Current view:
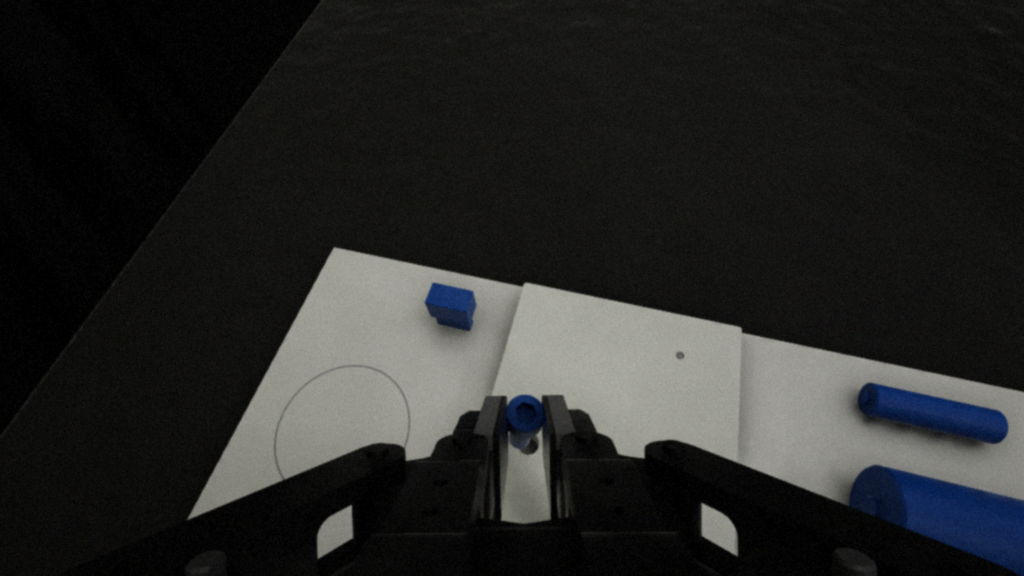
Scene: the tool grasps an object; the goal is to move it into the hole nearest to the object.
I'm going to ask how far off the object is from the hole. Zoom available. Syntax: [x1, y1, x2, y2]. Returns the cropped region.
[470, 400, 570, 500]
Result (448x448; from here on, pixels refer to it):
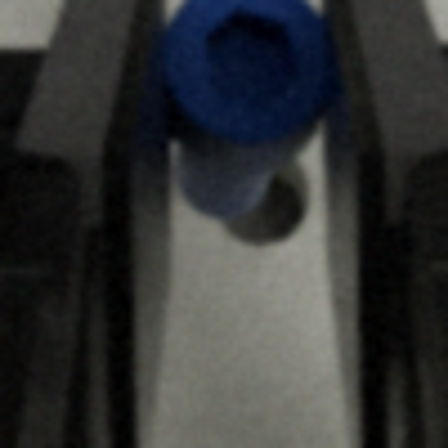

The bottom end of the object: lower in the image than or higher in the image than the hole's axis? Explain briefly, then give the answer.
Lower end at (221, 172), hole at (260, 194)
Gap along the axis ≈ 26.6 mm
Pushed straight in, it lands at (229, 232)
Its miss has a component of 38.1 px down in the image
Scale that way ≈ 11.24 px/mm
Offset = 38.1 / 11.24 = 3.4 mm
Answer: lower

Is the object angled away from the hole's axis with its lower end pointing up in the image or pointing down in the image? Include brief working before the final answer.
Lower end at (221, 172)
20 mm back along its center line: (241, 88)
If it were straight, that would be at (213, 114)
The difference has a component of 25.8 px up in the image
At about 13.89 px/mm, that's 25.8 / 13.89 = 1.9 mm
Its top leans asin(1.9 / 20) = 5° that way, so its lower end points down in the image
Answer: down

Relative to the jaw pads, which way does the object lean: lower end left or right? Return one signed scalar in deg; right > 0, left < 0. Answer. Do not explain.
-5

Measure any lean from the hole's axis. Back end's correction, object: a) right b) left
b

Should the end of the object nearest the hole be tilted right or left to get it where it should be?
right
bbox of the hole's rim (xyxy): [212, 146, 307, 243]
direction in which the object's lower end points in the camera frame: [-0.06, 0.57, 0.82]
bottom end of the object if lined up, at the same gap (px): (256, 129)
